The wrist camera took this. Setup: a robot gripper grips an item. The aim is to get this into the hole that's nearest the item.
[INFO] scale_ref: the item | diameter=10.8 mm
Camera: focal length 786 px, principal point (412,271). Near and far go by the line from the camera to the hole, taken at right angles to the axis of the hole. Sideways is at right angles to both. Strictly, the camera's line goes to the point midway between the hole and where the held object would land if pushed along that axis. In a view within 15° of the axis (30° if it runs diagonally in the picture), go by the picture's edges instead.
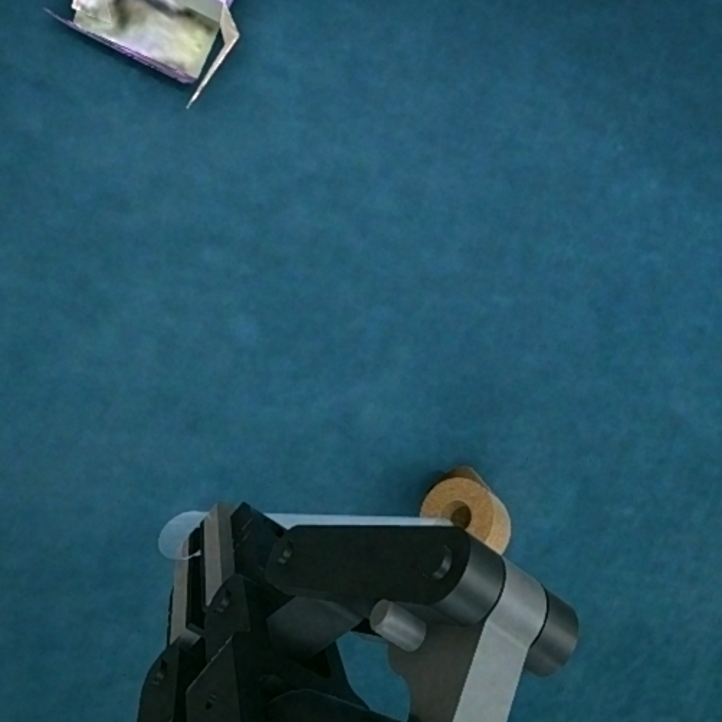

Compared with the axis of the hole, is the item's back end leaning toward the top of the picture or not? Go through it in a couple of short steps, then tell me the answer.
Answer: Leading end at (442,530)
50 mm back along its center line: (398,531)
If it were straight, that would be at (399,506)
The difference has a component of 22.3 px toward the bottom of the picture
At about 2.68 px/mm, that's 22.3 / 2.68 = 8.3 mm
Its back end leans asin(8.3 / 50) = 10° that way, so its leading end points toward the top of the picture
Final answer: no

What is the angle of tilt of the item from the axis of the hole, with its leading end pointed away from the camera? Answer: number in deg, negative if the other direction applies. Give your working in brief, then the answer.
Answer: Leading end at (442,530)
50 mm back along its center line: (398,531)
If it were straight, that would be at (399,506)
The difference has a component of 10.6 px nearer to the camera
At about 2.36 px/mm, that's 10.6 / 2.36 = 4.5 mm
Its back end leans asin(4.5 / 50) = 5° that way, so its leading end points further from the camera
Final answer: 5
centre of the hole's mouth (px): (456,516)
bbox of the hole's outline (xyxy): [441, 500, 471, 533]
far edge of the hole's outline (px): (443,508)
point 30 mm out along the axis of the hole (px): (432,501)
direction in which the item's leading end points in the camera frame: [0.38, 0.29, 0.88]
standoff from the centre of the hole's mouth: 3.7 mm
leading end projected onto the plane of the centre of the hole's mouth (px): (445,532)
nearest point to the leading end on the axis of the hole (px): (453,515)
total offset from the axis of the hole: 8.2 mm
